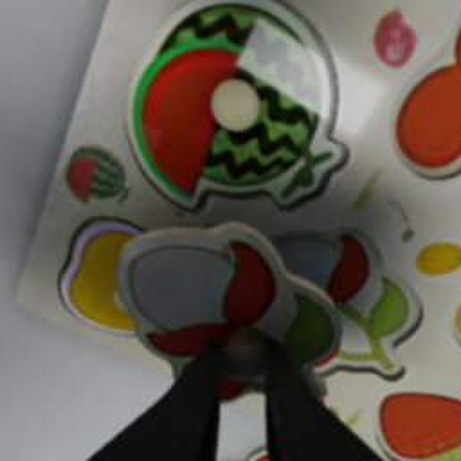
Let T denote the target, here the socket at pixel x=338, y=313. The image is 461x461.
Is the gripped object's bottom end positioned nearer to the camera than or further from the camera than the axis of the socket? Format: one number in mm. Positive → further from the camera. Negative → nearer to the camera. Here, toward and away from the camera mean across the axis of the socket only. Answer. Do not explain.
-19
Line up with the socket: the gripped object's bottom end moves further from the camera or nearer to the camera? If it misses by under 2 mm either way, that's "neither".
Further
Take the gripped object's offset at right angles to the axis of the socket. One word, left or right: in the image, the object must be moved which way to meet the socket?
right
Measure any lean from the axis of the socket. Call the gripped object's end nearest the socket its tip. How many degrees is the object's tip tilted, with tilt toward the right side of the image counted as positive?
-4°
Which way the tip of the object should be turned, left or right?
It should be turned to the right.
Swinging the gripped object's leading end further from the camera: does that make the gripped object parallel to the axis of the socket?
Yes
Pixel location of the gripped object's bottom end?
(239, 324)
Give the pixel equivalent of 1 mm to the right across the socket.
2.8
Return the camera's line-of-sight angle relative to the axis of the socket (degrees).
37°
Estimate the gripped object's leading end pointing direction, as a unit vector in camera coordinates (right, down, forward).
[-0.01, -0.57, 0.82]
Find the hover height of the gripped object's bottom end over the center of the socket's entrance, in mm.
30 mm
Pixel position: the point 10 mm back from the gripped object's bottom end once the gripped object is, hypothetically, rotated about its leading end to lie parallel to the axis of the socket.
(235, 348)
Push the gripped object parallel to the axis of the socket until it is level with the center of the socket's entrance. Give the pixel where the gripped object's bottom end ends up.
(248, 270)
